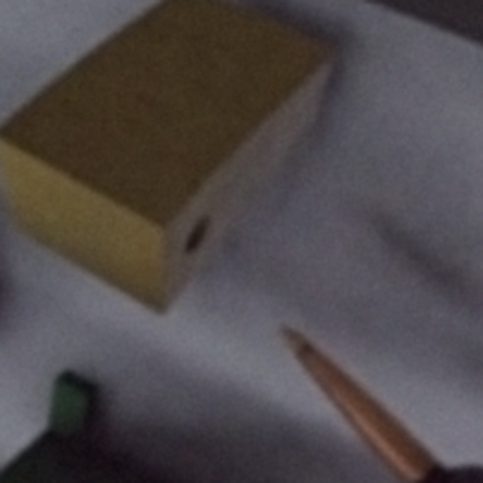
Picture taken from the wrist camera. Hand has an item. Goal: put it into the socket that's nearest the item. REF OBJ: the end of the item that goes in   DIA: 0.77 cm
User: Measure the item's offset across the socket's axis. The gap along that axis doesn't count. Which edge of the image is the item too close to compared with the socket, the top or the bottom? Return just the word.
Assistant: bottom
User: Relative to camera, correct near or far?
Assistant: Near
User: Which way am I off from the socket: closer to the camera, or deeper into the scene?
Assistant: Deeper into the scene.
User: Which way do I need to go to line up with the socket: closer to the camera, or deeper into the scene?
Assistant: Closer to the camera.
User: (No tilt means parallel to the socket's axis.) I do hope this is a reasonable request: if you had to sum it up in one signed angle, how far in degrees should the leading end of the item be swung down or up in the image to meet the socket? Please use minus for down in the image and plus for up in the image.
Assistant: -16°
